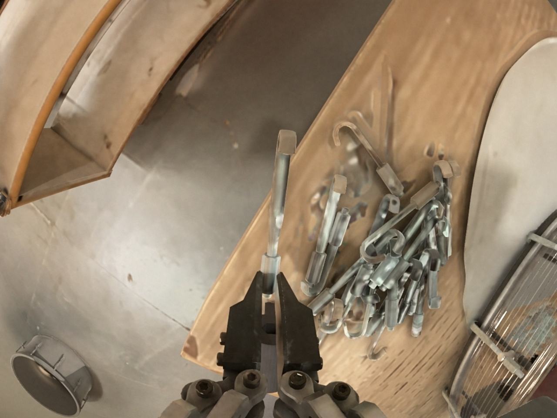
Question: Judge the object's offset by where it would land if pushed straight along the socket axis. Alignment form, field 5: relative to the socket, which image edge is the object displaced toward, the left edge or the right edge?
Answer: Left edge

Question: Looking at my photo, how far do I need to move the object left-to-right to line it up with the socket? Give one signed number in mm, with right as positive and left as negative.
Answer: +4.5 mm

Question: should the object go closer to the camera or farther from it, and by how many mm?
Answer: farther from the camera, 8.2 mm

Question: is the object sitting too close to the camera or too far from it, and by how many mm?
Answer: too close to the camera, 8.2 mm

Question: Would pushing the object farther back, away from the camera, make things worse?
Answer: No
